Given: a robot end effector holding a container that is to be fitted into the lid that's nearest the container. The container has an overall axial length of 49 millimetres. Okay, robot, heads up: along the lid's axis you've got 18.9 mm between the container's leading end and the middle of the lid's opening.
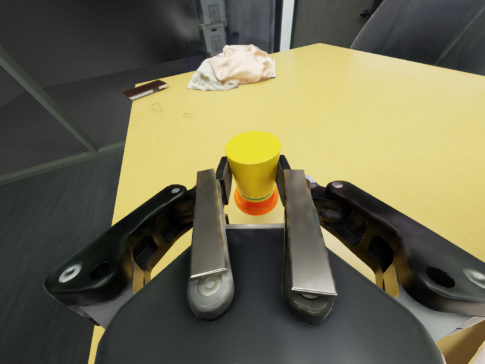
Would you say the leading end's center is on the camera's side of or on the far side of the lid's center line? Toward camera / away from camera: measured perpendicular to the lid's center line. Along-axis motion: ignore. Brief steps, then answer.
Leading end at (256, 188), lid at (255, 192)
Gap along the axis ≈ 18.9 mm
Pushed straight in, it lands at (256, 198)
Its miss has a component of 6.6 px towards the camera
Scale that way ≈ 0.76 px/mm
Offset = 6.6 / 0.76 = 8.7 mm
Answer: camera's side
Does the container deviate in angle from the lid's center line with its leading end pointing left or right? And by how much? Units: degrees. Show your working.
Leading end at (256, 188)
30 mm back along its center line: (254, 164)
If it were straight, that would be at (255, 165)
The difference has a component of 0.9 px left
At about 1.21 px/mm, that's 0.9 / 1.21 = 0.7 mm
Its rear end leans asin(0.7 / 30) = 1° that way, so its leading end points right
Answer: 1 degree right
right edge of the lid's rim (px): (273, 191)
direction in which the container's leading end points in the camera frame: [0.12, 0.68, 0.73]
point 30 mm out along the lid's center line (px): (254, 173)
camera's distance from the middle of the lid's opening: 17.4 cm
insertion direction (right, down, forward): [0.09, 0.64, 0.76]
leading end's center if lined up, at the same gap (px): (255, 181)
